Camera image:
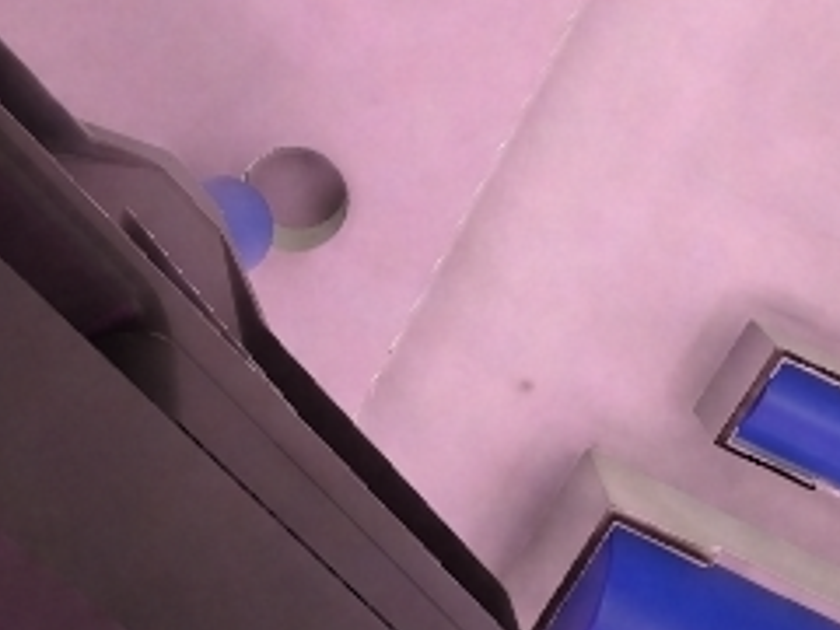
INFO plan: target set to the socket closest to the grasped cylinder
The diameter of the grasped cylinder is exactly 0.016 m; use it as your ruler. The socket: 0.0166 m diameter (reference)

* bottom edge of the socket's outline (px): (291, 252)
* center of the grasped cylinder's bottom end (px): (224, 226)

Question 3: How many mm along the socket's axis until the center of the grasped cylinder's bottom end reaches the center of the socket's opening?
Unclear from nearly end-on: roughly 0 to 14 mm. A side view would help.

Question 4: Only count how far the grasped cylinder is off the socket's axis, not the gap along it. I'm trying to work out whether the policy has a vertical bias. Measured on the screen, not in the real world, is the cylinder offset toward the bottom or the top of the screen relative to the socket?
Bottom

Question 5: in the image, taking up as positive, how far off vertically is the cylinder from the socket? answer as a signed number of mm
-4 mm
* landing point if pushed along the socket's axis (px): (227, 218)
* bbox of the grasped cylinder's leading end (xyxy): [175, 175, 274, 277]

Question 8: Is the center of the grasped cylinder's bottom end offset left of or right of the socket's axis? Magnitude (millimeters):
10 mm left

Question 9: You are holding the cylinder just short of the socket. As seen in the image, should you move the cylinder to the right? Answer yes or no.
Yes
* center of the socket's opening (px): (292, 200)
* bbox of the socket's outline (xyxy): [239, 148, 347, 251]
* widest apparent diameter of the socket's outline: 108 px
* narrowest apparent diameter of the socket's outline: 103 px

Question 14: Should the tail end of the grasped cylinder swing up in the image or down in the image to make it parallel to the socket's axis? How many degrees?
Hard to tell from this view: somewhere between 21 degrees up and 13 degrees down. A closer look or another angle would help.
